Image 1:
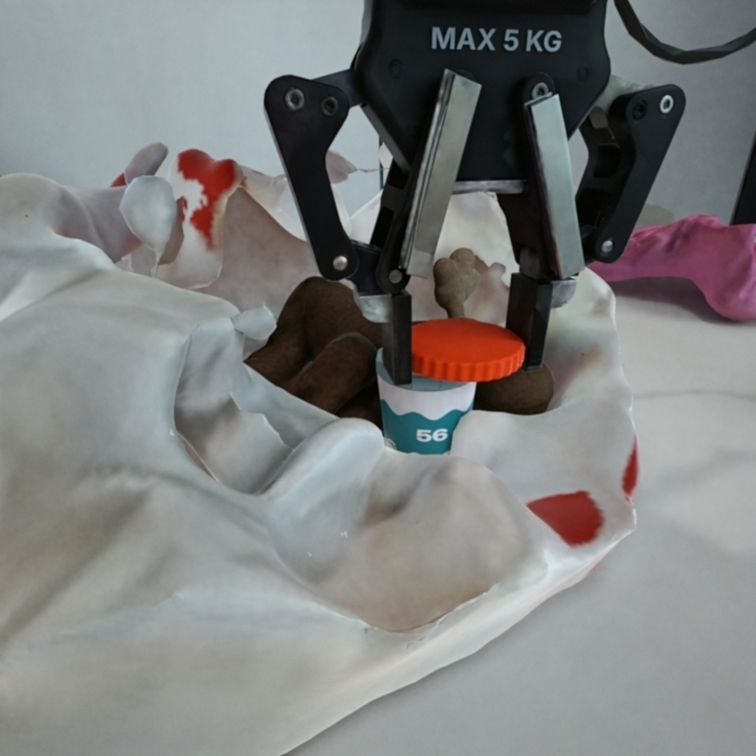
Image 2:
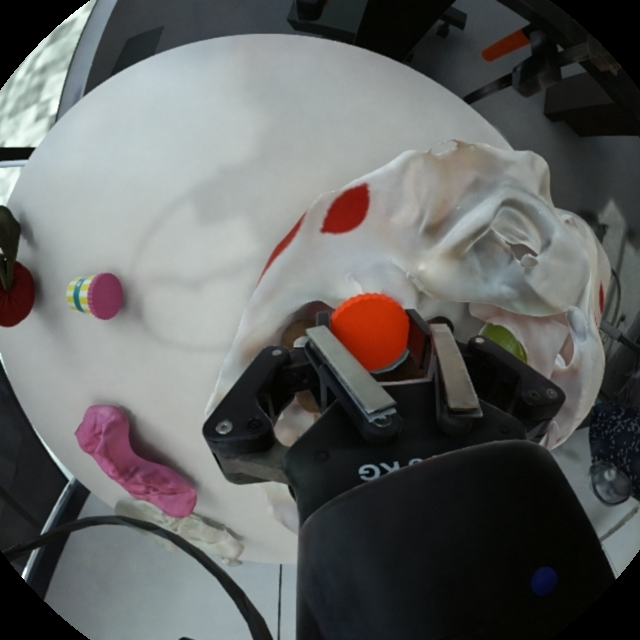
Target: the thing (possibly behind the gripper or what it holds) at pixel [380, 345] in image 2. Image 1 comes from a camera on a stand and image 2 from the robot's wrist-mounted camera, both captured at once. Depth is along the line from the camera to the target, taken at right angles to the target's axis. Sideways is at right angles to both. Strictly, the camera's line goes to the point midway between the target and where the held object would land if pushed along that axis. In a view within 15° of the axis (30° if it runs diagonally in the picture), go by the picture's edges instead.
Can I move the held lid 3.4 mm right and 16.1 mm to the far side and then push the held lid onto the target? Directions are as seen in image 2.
Yes. It's already straight, so go ahead.
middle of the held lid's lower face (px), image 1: [458, 356]
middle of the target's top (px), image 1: [427, 355]
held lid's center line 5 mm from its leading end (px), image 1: [459, 345]
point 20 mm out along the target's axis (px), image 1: [427, 312]
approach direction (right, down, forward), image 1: [0.03, 0.90, 0.44]
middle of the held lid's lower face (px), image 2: [368, 331]
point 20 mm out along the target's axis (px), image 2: [387, 362]
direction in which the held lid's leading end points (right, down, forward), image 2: [-0.02, -0.43, 0.90]
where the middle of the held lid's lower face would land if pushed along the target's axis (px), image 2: [367, 328]
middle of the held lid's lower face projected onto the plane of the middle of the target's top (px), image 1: [458, 365]
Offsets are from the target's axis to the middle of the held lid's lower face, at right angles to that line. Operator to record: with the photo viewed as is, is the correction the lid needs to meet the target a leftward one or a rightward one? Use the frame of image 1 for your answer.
Leftward
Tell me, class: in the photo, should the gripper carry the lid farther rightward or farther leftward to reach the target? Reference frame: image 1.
It should carry it farther leftward.
